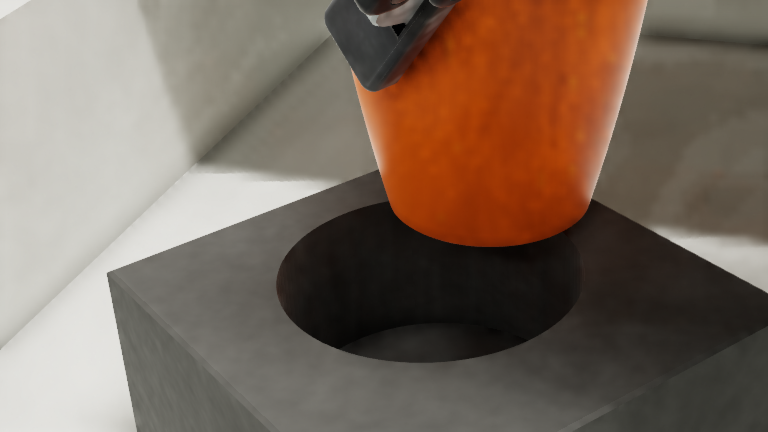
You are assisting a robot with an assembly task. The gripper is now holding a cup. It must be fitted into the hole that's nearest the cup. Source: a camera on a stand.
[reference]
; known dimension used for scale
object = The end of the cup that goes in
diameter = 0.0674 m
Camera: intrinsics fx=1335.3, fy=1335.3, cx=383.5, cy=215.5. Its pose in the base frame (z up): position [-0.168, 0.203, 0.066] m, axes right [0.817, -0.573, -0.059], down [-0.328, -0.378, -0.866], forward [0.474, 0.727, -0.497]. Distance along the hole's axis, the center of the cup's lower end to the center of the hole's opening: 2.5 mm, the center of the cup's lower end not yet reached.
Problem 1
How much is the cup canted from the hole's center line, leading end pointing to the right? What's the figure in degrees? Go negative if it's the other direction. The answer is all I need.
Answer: -1.6

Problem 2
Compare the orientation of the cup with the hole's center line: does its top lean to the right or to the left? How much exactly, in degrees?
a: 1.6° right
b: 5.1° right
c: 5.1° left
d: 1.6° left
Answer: a

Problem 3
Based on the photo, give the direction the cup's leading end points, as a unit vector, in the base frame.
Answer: [-0.03, 0.01, -1.00]

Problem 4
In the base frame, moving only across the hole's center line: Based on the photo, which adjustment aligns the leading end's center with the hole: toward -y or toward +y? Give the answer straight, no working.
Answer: -y

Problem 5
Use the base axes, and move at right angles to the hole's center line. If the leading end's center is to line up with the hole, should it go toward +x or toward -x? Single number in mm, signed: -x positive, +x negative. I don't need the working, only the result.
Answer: +29.9

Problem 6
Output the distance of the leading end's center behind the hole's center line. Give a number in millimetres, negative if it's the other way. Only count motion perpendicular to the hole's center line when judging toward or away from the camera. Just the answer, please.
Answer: +29.7

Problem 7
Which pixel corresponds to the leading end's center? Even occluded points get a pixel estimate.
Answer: (488, 198)

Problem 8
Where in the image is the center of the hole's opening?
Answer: (429, 271)

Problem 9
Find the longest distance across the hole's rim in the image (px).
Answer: 309 px

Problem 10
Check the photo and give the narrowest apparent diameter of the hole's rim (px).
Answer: 165 px

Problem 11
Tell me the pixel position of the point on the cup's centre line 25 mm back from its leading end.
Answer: (489, 108)

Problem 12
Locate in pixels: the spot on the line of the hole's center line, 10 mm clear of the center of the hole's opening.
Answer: (427, 235)

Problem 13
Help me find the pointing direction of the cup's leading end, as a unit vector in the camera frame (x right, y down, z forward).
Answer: [0.03, 0.87, 0.49]

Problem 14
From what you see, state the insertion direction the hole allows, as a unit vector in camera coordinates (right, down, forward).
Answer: [0.06, 0.87, 0.50]

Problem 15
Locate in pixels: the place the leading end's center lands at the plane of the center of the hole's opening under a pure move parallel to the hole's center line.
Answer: (489, 207)
